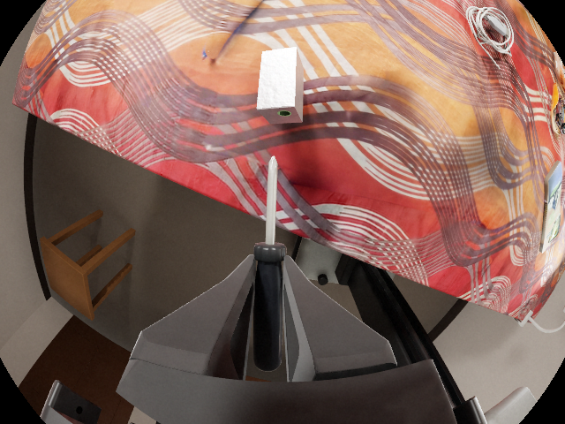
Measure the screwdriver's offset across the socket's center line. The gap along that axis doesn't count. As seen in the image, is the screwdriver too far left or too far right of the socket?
Too far left
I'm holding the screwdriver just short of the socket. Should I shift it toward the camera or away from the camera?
I should shift it toward the camera.
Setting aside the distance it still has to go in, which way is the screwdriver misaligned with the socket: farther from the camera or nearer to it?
Farther
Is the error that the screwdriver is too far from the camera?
Yes
